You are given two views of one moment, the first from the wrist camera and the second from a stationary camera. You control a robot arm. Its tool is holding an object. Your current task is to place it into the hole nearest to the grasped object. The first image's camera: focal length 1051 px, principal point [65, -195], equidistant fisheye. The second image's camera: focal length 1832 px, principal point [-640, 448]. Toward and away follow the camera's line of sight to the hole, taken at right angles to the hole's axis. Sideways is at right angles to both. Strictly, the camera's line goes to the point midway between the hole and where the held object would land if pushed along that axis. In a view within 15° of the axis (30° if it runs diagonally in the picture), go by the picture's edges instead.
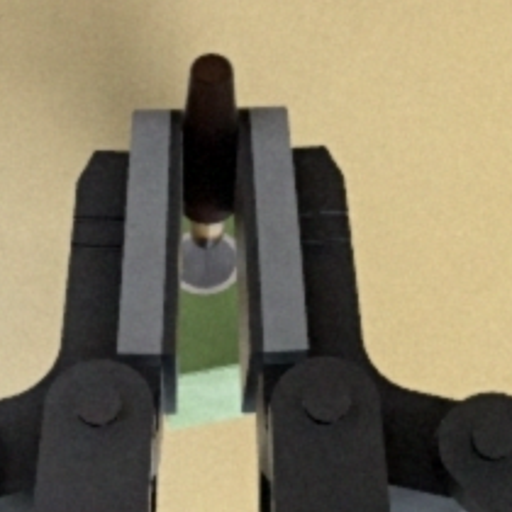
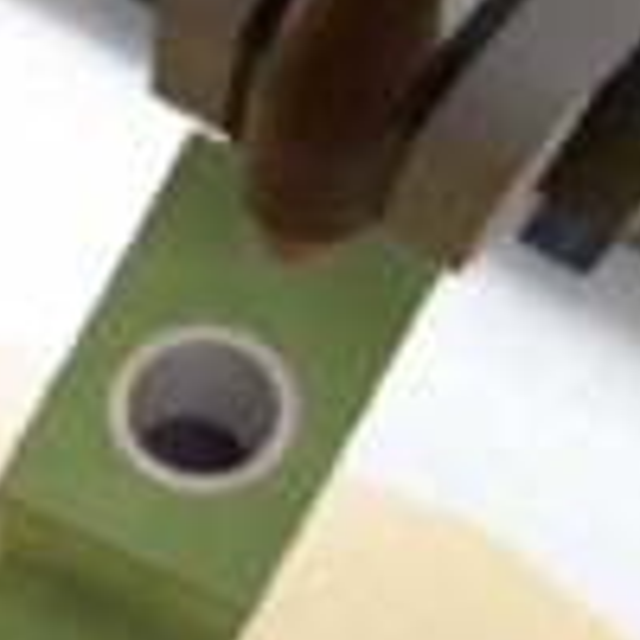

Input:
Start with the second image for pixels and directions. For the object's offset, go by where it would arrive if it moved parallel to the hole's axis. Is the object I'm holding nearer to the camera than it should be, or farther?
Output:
It's farther than it should be.
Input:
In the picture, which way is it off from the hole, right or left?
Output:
right
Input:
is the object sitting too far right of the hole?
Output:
yes
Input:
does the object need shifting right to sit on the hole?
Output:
no
